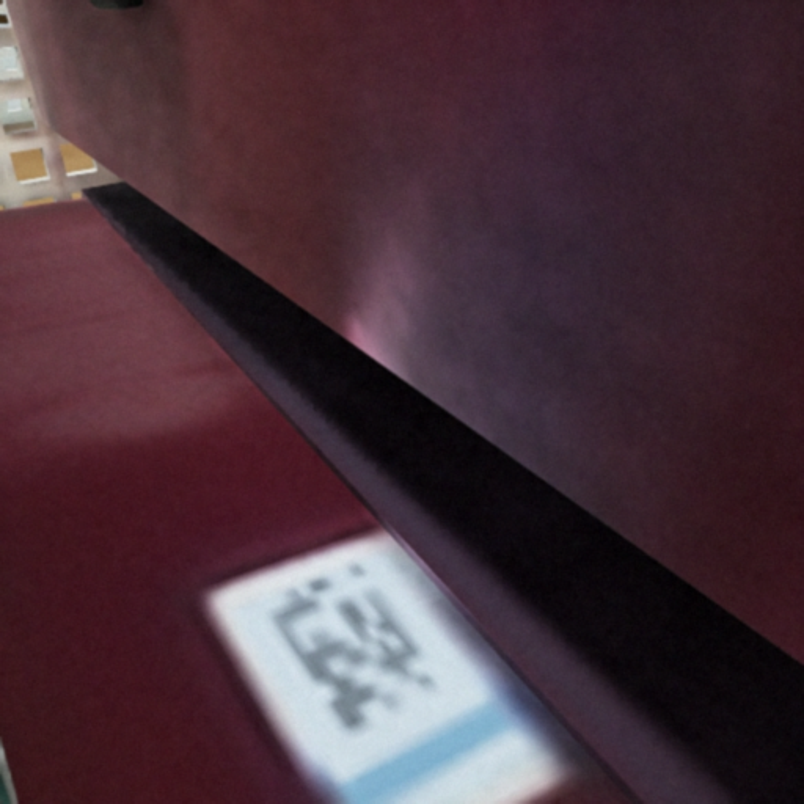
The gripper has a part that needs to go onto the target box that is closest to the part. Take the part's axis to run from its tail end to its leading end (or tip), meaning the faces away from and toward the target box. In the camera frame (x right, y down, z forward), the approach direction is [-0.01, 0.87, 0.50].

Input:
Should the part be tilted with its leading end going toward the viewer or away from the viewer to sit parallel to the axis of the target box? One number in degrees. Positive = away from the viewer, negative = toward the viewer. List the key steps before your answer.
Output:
Leading end at (364, 180)
20 mm back along its center line: (344, 41)
If it were straight, that would be at (362, 40)
The difference has a component of 0.1 px toward the viewer
At about 1.09 px/mm, that's 0.1 / 1.09 = 0.1 mm
Its tail end leans asin(0.1 / 20) = 0° that way
Answer: 0
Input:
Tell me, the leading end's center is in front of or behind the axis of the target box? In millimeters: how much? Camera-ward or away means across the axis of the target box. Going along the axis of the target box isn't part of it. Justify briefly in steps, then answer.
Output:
Leading end at (364, 180), target box at (399, 323)
Gap along the axis ≈ 23.5 mm
Pushed straight on, it lands at (366, 321)
Its miss has a component of 2.5 px away from the viewer
Scale that way ≈ 2.57 px/mm
Offset = 2.5 / 2.57 = 1.0 mm
Answer: Behind, 1.0 mm
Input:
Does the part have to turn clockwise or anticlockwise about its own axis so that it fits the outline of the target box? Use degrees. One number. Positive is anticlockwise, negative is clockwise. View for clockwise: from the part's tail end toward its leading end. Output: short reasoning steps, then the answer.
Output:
Across its leading end, its midline runs from (192, 230) to (511, 138)
Matched to the target box, that would run from (191, 229) to (512, 138)
So it's rolled about 1° anticlockwise
Answer: -1
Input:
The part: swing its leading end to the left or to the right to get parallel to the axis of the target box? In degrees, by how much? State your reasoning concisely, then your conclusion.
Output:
Leading end at (364, 180)
20 mm back along its center line: (344, 41)
If it were straight, that would be at (362, 40)
The difference has a component of 17.5 px to the left
At about 7.11 px/mm, that's 17.5 / 7.11 = 2.5 mm
Its tail end leans asin(2.5 / 20) = 7° that way, so its leading end points to the right
Answer: Left, 7°
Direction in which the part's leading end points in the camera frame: [0.12, 0.85, 0.51]
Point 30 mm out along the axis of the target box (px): (400, 138)
